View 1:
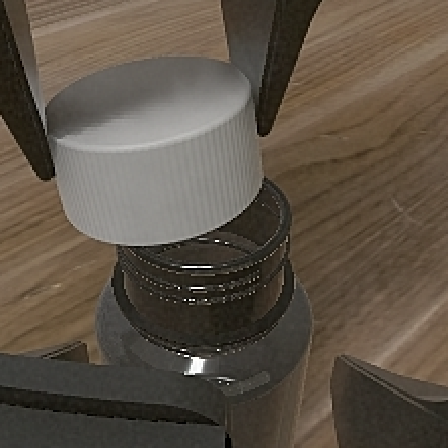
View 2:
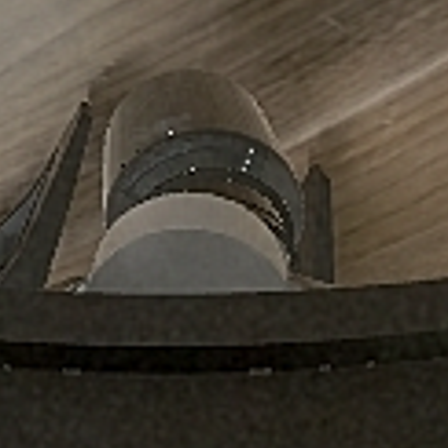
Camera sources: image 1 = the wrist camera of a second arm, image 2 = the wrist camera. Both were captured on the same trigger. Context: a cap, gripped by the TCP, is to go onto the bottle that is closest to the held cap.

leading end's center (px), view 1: (162, 184)
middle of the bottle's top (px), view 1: (202, 207)
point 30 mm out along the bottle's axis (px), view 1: (202, 61)
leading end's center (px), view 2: (189, 278)
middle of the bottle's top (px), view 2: (221, 284)
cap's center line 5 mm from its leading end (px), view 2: (188, 289)
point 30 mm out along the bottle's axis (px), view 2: (243, 371)
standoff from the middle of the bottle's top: 4 mm
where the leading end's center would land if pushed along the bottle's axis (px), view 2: (187, 269)
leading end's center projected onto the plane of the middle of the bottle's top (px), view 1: (162, 200)
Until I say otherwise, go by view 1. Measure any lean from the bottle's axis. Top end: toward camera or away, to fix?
toward
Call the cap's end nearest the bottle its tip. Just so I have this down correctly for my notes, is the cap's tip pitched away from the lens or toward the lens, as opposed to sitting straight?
Toward
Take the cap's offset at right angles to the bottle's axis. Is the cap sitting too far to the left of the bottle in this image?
Yes
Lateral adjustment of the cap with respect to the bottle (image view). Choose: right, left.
Right
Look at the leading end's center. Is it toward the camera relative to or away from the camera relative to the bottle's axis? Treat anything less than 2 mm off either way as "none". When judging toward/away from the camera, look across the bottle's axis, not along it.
away
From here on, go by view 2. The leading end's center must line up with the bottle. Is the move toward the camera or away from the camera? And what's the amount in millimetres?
away, 5 mm
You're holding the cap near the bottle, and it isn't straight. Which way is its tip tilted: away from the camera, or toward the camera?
away
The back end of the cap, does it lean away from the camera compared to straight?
No
